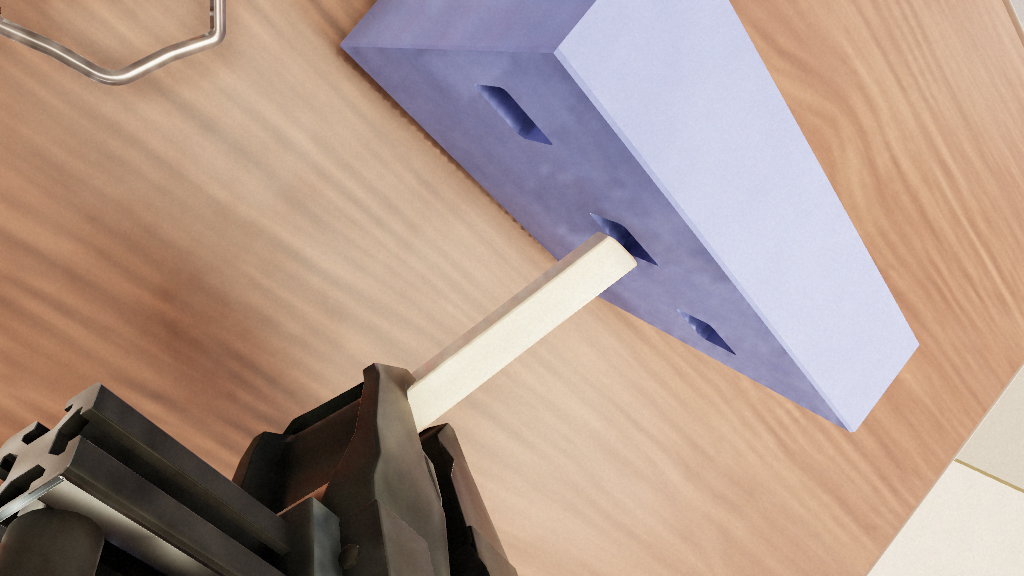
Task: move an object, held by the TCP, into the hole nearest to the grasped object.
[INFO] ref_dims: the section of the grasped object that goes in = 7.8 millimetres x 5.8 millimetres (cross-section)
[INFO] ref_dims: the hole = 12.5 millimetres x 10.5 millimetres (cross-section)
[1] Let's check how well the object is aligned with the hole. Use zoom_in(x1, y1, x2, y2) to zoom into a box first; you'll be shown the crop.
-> zoom_in(430, 160, 700, 430)
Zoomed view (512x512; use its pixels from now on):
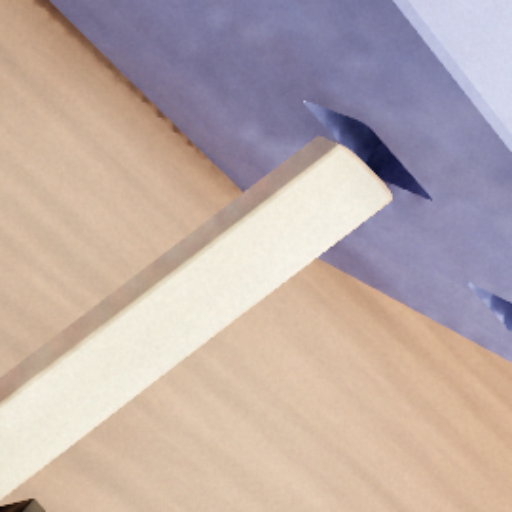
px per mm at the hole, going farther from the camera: 2.4
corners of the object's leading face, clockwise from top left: (331, 125), (355, 134), (397, 198), (372, 186)
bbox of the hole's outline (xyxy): [299, 98, 435, 202]
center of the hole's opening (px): (367, 150)
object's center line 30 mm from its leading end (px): (106, 364)
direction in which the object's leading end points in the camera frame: [0.79, -0.62, 0.06]
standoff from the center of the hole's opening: 2.1 mm
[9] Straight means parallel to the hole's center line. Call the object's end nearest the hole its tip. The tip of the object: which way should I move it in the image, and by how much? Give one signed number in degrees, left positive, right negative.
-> 13.1°
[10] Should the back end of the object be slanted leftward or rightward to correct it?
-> It should be slanted rightward.
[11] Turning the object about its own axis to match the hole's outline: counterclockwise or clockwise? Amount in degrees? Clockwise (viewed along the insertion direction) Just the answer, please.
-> clockwise, 13.8°
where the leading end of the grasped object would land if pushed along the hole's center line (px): (377, 143)
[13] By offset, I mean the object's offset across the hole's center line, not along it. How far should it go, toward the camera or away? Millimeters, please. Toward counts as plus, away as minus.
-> -4.6 mm
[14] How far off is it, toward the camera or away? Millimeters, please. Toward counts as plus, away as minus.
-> +4.6 mm
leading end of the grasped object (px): (363, 161)
